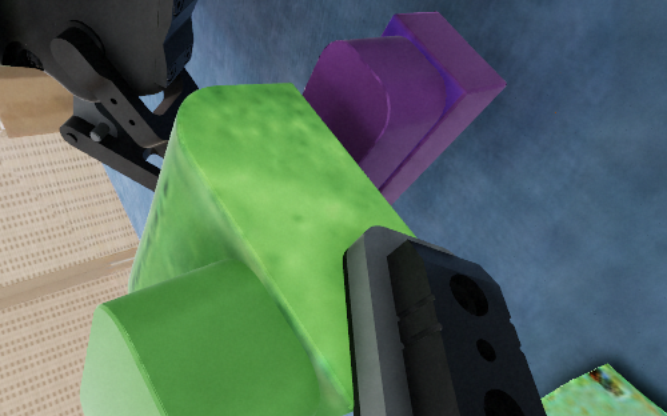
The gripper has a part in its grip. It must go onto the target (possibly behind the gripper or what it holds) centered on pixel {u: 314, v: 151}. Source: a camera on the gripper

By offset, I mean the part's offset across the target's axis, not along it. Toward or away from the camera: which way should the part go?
Away from the camera
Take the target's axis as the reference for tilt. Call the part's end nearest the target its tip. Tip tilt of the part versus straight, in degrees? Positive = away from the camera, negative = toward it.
+9.2°
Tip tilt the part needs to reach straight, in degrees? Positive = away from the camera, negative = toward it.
-9.2°
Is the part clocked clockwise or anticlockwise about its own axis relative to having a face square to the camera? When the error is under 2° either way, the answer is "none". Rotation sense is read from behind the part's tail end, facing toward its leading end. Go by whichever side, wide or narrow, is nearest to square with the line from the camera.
anticlockwise
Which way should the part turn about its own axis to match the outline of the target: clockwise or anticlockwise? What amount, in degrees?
clockwise, 0.9°
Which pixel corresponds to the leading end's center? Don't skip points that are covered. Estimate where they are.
(303,257)
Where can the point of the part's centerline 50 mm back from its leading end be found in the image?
(128,332)
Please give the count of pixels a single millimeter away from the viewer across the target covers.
2.1
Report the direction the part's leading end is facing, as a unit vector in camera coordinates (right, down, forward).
[0.75, -0.27, 0.60]
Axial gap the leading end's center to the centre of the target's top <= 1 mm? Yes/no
no
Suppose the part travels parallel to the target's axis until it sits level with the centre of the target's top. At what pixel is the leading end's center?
(351,238)
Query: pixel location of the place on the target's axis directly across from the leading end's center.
(264,163)
